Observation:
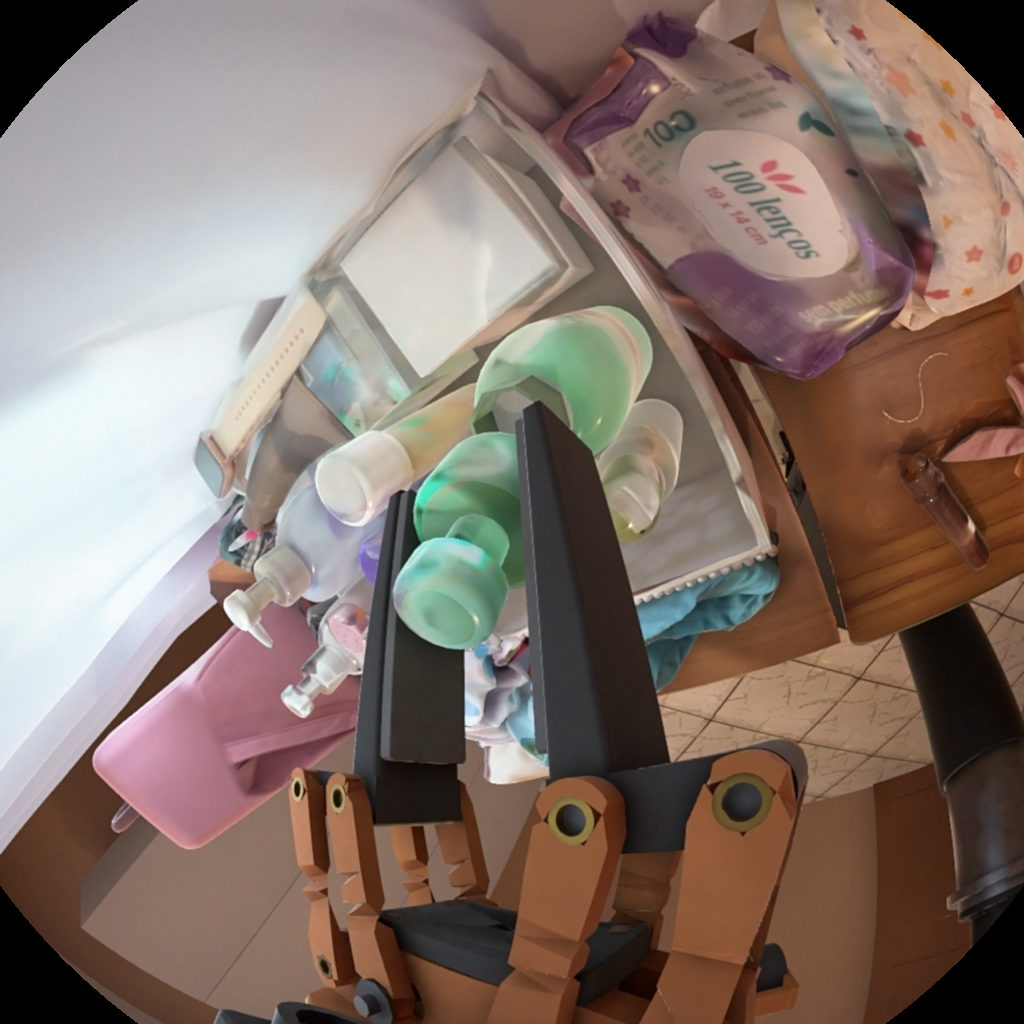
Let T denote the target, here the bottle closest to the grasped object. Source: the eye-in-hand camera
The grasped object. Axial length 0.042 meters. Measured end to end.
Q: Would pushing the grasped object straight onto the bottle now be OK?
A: No. Swing the grasped object's back end 7 deg to the left and 3 deg toward the top of the picture, pivoting on its leading end. Move the grasped object 8.1 mm to the left and 6.8 mm toward the top of the picture. Then push it straight on.
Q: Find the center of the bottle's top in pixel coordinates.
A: [511, 431]
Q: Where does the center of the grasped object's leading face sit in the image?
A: [503, 494]
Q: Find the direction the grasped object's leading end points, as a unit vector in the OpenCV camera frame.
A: [0.26, -0.54, 0.80]
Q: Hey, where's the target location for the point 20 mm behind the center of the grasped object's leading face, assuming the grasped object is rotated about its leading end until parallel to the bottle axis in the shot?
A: [466, 537]
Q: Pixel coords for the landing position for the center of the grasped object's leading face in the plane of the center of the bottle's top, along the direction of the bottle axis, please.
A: [537, 456]
